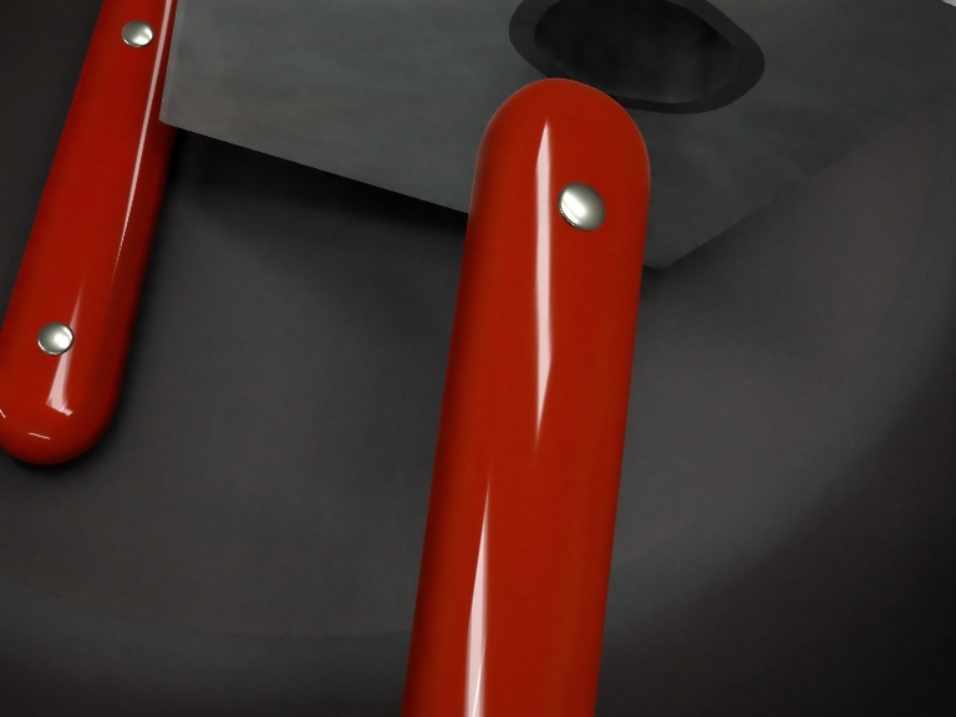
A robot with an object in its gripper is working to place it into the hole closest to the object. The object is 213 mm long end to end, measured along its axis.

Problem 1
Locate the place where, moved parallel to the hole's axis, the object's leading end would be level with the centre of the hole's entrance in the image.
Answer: (583, 9)
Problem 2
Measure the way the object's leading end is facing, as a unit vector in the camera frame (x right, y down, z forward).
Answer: [0.13, -0.91, 0.38]
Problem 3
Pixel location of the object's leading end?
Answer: (574, 92)
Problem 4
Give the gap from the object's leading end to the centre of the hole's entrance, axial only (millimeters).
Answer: 10.2 mm
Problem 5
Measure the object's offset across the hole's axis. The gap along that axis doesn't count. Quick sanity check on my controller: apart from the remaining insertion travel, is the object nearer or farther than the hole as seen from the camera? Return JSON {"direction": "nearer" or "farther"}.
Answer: {"direction": "nearer"}
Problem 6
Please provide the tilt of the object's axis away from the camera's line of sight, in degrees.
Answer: 52°
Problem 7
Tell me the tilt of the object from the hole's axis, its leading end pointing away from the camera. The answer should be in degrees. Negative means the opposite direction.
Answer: 5
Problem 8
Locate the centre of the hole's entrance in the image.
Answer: (636, 51)
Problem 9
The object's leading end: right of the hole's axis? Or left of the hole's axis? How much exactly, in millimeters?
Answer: Left, 6.2 mm
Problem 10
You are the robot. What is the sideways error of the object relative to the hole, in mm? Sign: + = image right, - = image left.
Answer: -6.2 mm
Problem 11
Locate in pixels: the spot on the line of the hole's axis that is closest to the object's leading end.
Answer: (628, 131)
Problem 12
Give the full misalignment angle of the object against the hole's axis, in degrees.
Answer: 5°
